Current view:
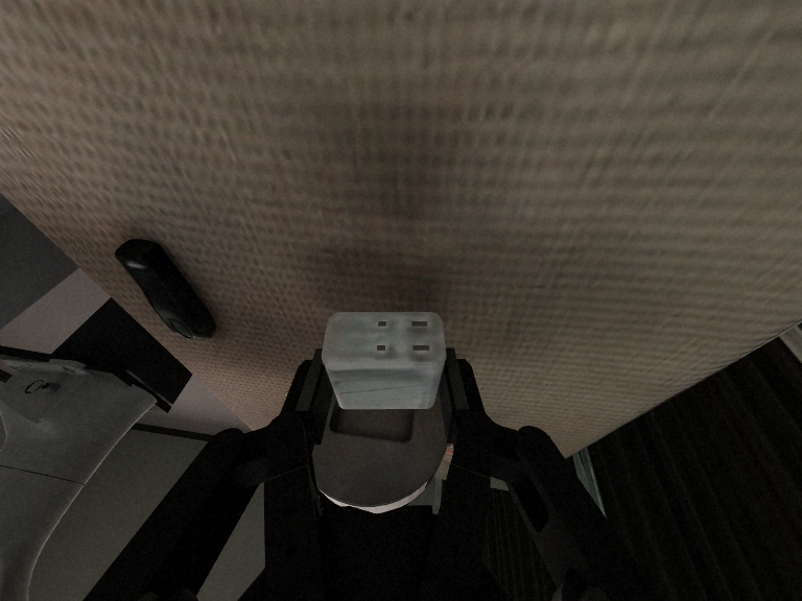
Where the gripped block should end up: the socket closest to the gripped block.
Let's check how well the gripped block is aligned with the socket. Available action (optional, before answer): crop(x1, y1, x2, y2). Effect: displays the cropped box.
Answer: crop(290, 270, 500, 480)
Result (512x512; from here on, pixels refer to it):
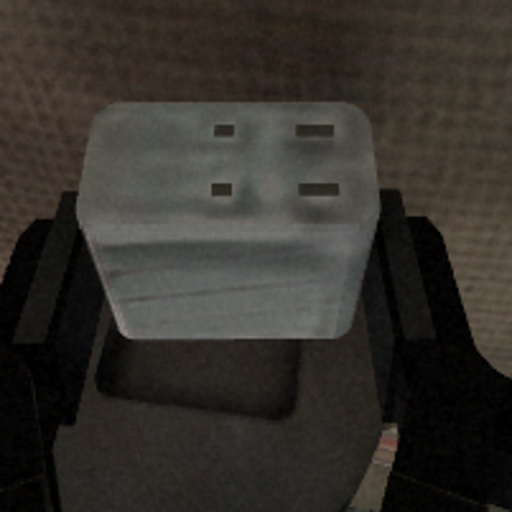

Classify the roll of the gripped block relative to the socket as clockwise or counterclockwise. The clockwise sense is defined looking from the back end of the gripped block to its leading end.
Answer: counterclockwise

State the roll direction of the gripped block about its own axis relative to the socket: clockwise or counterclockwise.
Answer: counterclockwise

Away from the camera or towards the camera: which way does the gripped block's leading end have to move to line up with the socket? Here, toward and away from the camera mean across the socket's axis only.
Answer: away

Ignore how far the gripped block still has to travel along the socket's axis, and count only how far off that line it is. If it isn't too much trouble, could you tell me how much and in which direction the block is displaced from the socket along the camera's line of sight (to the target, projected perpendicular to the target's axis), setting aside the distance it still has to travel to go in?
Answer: 7 mm toward the camera

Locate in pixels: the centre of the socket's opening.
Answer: (202, 349)

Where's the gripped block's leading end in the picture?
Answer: (235, 281)

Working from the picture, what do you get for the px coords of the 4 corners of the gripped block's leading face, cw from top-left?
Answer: (129, 228), (344, 227), (354, 340), (114, 341)

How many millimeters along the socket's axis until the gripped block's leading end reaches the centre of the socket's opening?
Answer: 57 mm

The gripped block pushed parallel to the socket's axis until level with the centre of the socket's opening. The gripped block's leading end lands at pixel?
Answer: (239, 370)

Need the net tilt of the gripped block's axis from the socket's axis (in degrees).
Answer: 1
